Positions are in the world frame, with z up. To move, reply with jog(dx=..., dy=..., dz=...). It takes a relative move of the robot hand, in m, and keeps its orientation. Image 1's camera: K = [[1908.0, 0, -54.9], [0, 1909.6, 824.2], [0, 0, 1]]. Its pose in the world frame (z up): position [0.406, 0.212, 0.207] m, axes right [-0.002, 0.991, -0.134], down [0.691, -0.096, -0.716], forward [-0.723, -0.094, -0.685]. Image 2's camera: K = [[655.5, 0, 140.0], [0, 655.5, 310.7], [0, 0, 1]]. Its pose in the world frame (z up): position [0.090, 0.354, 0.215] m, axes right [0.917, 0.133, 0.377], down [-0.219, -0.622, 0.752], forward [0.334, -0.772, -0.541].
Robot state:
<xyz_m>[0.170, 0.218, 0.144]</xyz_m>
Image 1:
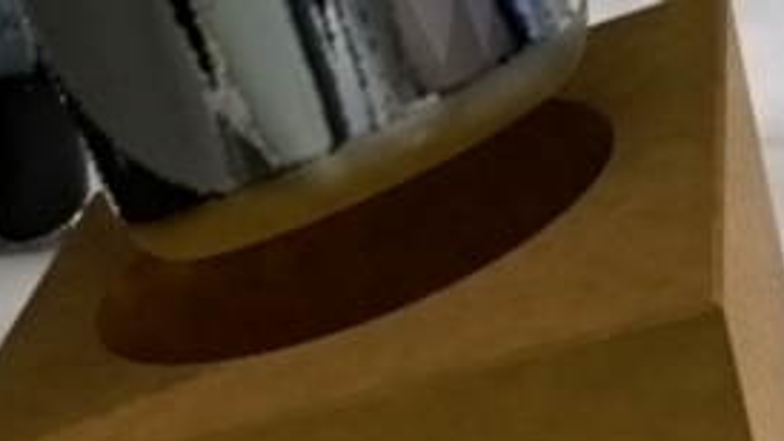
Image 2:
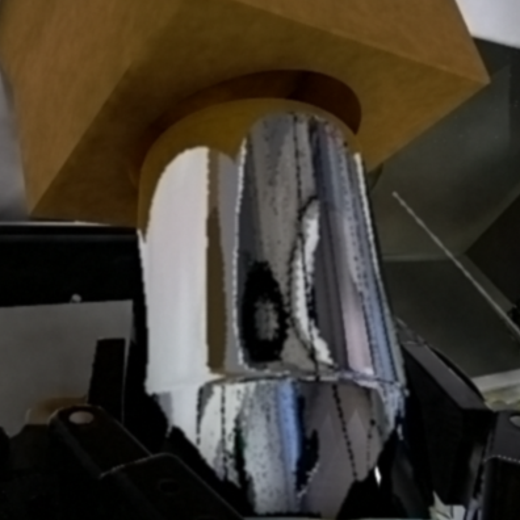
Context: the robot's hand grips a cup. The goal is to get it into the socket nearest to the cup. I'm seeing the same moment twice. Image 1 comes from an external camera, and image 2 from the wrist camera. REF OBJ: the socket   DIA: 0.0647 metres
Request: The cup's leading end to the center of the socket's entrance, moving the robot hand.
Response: jog(dx=0.003, dy=-0.003, dz=-0.006)
